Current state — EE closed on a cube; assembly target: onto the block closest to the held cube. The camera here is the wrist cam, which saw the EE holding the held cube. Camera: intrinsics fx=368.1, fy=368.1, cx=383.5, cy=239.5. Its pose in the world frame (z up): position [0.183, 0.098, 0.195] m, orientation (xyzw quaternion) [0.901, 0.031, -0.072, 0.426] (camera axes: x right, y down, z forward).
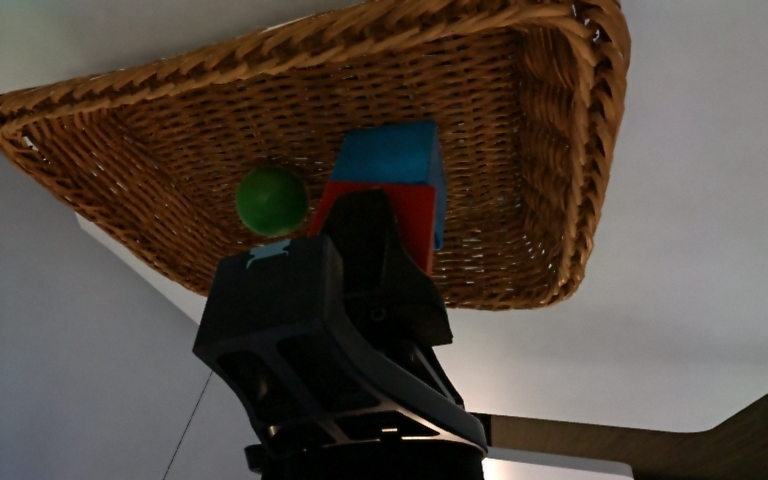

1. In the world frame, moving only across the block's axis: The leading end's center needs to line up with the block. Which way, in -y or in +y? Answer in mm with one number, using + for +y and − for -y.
-3
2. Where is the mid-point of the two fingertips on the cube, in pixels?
[372, 243]
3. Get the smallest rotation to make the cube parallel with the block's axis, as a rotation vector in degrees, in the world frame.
[0, 0, 0]
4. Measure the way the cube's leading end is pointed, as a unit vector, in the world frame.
[0.01, -0.01, -1.00]
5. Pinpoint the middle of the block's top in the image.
[386, 221]
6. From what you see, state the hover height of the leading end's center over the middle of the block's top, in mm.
1 mm
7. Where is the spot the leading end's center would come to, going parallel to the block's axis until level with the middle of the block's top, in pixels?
[385, 217]
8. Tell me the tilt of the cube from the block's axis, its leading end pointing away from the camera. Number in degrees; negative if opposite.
0.3
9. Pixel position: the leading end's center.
[384, 219]
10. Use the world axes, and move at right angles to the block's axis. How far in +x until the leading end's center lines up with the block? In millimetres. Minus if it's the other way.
1
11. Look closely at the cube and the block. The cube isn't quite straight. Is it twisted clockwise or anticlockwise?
clockwise
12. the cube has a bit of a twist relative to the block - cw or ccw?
cw
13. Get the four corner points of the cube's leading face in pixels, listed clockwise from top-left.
[328, 179], [436, 184], [433, 253], [344, 246]
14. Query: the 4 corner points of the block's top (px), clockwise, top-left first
[323, 189], [427, 179], [443, 250], [356, 254]
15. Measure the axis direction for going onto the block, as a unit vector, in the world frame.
[0.00, 0.00, -1.00]
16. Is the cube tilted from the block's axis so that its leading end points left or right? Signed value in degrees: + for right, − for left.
0.5
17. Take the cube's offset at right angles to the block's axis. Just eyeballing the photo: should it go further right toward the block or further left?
It should go further right.
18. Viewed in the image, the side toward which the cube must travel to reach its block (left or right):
Right
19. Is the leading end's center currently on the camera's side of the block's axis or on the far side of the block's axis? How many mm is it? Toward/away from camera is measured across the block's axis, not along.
camera's side, 3 mm
